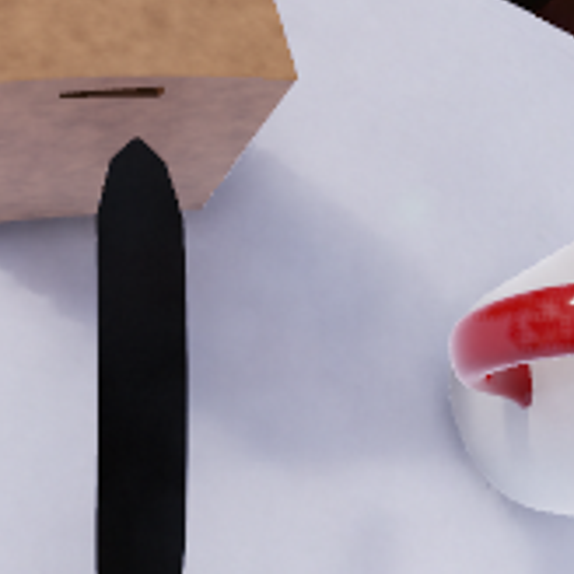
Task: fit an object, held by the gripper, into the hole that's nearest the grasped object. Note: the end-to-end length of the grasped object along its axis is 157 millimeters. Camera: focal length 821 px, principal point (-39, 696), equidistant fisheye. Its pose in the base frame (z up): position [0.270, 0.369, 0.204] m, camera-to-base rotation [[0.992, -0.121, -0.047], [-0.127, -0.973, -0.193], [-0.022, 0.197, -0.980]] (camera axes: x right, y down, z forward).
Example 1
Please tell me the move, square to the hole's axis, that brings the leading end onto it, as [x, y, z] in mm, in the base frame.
[-2.3, 0.0, -2.9]
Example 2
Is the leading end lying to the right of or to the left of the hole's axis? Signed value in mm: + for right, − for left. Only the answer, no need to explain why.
2.9
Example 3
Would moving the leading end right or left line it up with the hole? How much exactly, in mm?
2.9 mm left
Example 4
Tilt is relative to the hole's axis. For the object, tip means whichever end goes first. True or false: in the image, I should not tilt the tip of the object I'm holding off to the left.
False
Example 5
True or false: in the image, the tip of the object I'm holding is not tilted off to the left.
True
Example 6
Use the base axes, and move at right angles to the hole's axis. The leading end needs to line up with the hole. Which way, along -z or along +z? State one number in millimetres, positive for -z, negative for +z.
2.9
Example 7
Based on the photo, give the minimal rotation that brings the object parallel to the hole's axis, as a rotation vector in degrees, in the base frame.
[-9, 0, 6]
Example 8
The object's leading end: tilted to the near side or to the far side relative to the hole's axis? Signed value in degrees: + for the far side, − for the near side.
-8
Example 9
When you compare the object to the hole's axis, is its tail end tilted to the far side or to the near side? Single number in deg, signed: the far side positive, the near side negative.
8
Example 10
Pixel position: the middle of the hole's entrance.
(111, 94)
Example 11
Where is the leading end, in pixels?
(137, 137)
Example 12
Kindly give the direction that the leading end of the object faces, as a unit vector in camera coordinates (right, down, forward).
[-0.02, -0.93, -0.36]
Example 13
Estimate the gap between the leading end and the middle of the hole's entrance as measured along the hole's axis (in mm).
11.2
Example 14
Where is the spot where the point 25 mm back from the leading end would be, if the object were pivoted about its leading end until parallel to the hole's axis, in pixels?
(161, 262)
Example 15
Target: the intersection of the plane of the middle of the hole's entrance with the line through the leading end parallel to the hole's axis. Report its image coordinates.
(126, 86)
